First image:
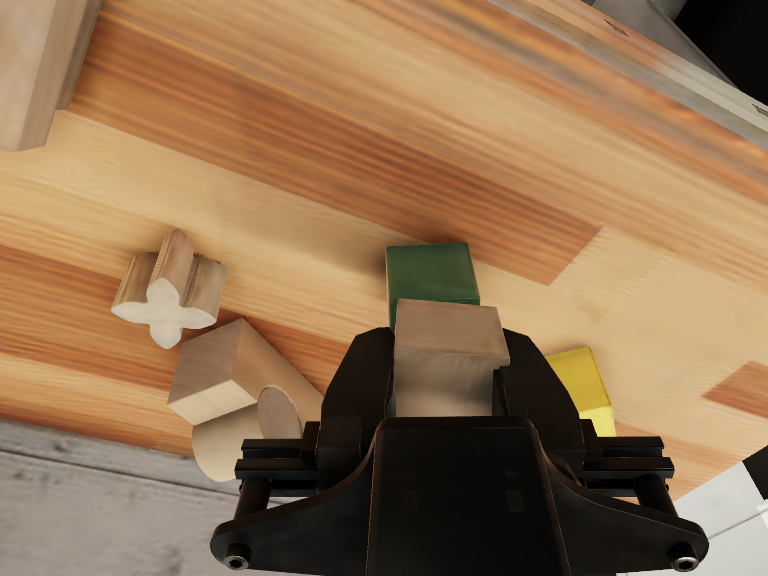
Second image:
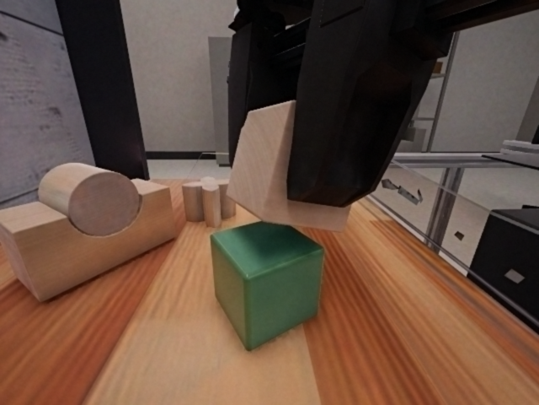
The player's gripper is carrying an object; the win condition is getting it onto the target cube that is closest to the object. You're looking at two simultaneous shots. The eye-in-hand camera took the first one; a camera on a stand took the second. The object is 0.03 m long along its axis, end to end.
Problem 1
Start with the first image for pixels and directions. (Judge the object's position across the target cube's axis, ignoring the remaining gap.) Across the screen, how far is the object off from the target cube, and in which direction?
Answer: 2.0 mm to the right
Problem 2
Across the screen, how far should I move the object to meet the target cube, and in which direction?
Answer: 2.0 mm to the left
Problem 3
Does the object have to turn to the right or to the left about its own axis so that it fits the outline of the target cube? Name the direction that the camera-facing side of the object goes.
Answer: Left
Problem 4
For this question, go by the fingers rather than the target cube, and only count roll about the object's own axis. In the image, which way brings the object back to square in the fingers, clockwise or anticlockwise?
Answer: anticlockwise
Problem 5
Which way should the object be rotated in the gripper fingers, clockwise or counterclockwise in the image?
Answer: Counterclockwise
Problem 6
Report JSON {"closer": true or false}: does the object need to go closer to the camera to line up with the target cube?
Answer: {"closer": false}
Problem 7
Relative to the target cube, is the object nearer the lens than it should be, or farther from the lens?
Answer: Nearer
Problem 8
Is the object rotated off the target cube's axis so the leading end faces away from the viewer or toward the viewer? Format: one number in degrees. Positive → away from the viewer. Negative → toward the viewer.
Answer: 20
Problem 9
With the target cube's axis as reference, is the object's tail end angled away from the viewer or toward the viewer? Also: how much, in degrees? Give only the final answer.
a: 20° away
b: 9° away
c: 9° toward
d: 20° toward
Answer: d
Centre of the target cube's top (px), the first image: (434,332)
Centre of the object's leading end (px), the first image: (441,342)
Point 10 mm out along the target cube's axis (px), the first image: (437,356)
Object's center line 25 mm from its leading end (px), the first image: (445,389)
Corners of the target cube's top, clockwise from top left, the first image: (389,303), (481,299), (474,359), (391,363)
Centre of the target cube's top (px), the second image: (264,239)
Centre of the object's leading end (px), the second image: (280,213)
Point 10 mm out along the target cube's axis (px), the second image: (264,212)
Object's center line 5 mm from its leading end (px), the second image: (284,199)
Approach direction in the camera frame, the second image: [-0.01, 0.93, 0.36]
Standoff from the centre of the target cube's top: 8.8 mm
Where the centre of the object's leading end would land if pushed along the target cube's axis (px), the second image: (279,237)
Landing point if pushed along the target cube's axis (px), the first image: (438,322)
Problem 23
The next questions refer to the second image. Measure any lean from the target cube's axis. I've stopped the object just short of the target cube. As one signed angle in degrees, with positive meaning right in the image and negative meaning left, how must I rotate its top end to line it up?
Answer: -14°
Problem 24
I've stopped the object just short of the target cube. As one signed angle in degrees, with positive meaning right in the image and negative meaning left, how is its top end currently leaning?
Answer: 14°
